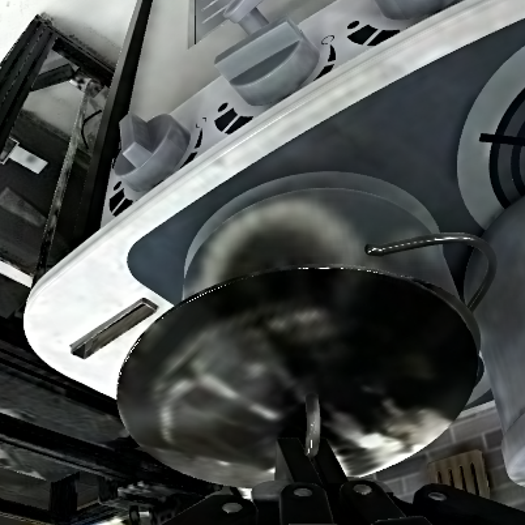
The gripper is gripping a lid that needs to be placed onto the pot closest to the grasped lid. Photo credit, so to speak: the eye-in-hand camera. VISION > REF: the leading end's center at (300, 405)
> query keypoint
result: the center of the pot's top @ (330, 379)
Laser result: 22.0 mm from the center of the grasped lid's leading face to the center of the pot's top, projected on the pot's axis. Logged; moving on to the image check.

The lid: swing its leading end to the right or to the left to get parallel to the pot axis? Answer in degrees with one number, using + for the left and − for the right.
-1
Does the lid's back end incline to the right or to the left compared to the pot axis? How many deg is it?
Right, 1°
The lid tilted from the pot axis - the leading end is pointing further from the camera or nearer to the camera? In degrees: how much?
Further, 7°
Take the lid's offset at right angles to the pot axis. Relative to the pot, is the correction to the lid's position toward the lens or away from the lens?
Away from the lens
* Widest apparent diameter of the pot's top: 310 px
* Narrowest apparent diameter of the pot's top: 166 px
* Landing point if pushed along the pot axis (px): (294, 349)
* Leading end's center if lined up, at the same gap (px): (337, 430)
